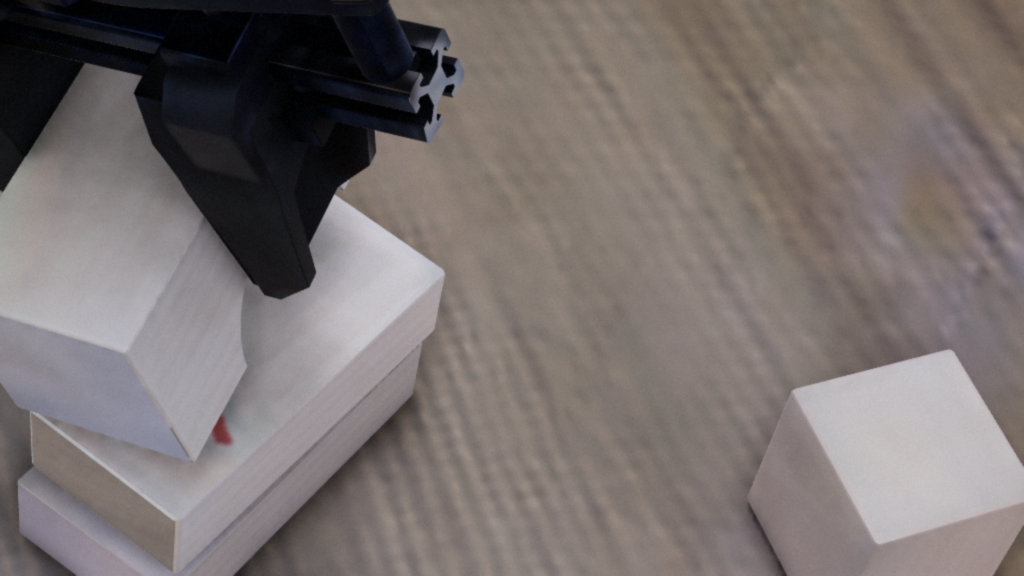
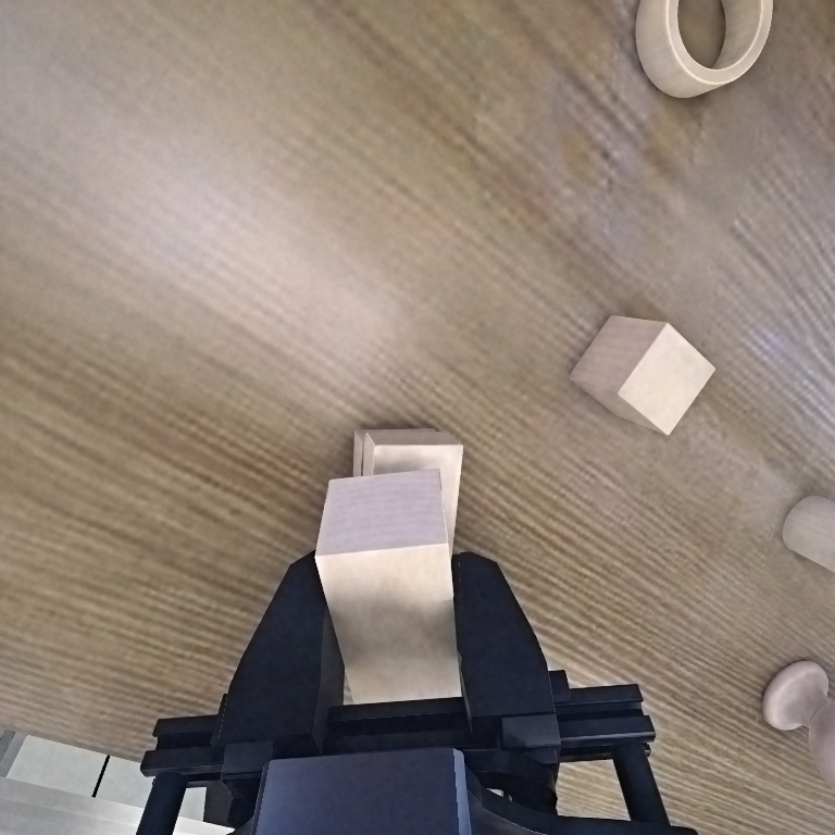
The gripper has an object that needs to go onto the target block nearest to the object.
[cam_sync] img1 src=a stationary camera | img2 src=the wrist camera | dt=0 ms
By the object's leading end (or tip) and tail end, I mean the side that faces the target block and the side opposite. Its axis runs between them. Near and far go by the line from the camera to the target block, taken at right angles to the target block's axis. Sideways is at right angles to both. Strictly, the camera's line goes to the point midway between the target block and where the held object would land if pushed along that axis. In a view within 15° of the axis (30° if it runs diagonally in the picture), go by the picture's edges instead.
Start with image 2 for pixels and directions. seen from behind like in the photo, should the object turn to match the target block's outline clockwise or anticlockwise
clockwise

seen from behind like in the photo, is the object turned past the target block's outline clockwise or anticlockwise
anticlockwise

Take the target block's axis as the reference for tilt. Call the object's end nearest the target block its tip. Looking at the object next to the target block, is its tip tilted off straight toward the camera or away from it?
Its tip is tilted off toward the camera.

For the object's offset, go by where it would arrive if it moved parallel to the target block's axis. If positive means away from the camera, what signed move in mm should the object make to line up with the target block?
+3.5 mm

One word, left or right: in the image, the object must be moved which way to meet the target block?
right

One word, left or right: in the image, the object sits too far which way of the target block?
left

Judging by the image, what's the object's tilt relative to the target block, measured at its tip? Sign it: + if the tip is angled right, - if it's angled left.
18.6°
